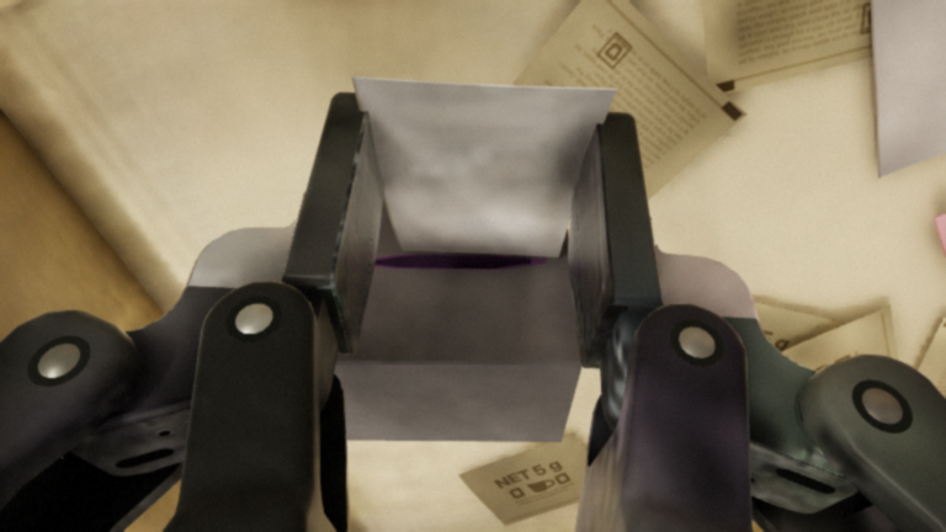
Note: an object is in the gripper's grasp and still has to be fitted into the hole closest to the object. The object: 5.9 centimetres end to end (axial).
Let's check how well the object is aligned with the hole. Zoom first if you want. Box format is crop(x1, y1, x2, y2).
crop(180, 0, 650, 470)
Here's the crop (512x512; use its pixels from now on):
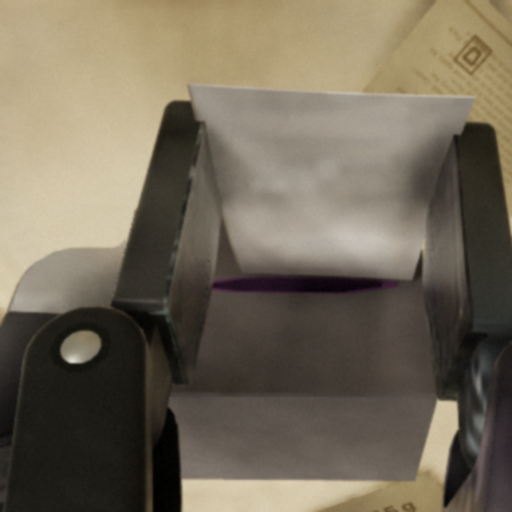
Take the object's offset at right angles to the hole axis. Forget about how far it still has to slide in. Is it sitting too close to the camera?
No
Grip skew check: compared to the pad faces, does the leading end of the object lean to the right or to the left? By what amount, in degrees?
Right, 2.7°
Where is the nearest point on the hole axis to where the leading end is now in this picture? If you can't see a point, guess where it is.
[293, 282]
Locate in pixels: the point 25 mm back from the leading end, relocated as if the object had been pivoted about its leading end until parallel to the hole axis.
[323, 193]
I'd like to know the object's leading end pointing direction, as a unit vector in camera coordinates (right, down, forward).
[0.01, 0.39, 0.92]
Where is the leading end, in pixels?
[326, 276]
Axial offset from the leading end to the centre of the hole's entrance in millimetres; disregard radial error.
1.0 mm
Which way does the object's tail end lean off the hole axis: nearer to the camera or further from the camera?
Nearer
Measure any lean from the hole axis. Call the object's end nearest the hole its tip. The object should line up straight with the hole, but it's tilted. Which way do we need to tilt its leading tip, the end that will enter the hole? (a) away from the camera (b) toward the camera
b
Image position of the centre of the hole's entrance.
[293, 284]
